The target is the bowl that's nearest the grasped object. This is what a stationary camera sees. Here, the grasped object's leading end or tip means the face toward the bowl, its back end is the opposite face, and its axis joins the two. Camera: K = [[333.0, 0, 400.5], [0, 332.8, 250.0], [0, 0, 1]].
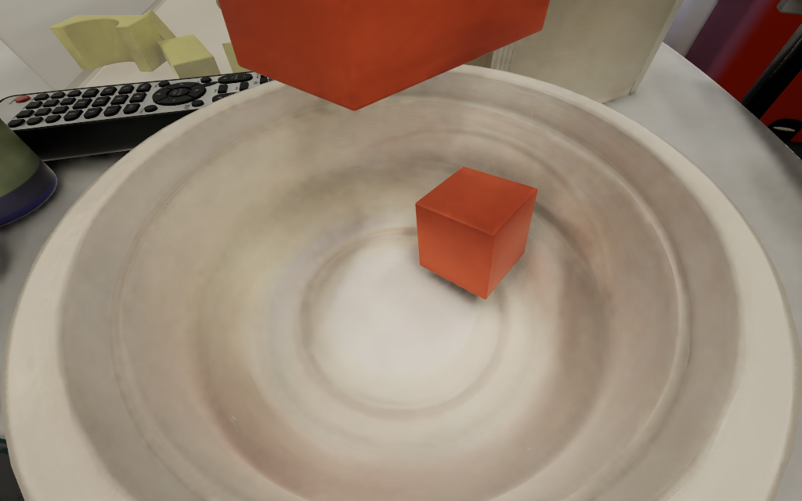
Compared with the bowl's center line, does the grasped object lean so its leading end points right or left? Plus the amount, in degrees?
1 degree left
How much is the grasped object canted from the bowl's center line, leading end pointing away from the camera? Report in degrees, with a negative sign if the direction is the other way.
-4
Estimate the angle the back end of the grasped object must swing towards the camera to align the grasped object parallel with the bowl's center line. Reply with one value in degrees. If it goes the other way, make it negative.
4
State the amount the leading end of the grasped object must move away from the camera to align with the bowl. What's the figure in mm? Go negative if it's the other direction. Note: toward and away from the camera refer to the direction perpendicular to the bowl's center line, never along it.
-10
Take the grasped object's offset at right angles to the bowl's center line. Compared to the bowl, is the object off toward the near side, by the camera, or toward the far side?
Toward the far side, 10 mm.
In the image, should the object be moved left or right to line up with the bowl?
Left
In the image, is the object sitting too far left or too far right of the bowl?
Right
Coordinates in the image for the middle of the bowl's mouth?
(397, 187)
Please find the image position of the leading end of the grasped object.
(411, 46)
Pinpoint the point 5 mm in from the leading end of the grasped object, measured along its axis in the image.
(411, 16)
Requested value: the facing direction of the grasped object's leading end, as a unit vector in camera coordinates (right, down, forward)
[0.00, 0.70, 0.71]
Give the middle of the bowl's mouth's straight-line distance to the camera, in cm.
8.3 cm
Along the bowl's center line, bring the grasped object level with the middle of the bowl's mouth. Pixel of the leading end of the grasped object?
(410, 163)
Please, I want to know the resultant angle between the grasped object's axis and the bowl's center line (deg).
5
